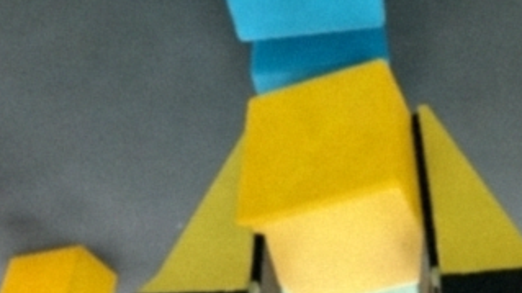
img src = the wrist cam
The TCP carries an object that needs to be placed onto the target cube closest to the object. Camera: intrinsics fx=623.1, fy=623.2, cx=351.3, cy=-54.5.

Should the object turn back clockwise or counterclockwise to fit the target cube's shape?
clockwise
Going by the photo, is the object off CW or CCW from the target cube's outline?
It's off 15° CCW.
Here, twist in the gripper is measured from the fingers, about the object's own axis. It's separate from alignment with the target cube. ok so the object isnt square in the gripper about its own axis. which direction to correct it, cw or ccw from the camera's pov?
cw
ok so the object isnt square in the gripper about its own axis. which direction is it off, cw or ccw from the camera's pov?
ccw
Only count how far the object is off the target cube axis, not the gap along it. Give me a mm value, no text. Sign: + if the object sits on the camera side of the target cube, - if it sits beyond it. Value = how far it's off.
4
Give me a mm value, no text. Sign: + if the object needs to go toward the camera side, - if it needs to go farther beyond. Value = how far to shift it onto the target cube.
-4
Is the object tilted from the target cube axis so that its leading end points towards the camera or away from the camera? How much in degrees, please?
8° away
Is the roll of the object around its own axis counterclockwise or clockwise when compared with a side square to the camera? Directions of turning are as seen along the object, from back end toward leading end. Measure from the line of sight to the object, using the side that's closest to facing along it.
Counterclockwise
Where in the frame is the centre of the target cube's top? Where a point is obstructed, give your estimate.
(327,106)
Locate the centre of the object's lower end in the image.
(340,122)
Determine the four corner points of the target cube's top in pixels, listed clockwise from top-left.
(249,72), (389,57), (395,136), (273,149)
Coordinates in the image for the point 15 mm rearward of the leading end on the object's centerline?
(343,182)
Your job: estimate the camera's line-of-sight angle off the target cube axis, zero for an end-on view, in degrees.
55
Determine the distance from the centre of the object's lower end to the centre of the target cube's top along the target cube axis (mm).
7
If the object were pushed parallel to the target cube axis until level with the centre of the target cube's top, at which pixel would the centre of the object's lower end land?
(339,95)
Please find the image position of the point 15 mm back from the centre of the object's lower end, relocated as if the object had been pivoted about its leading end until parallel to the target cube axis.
(344,188)
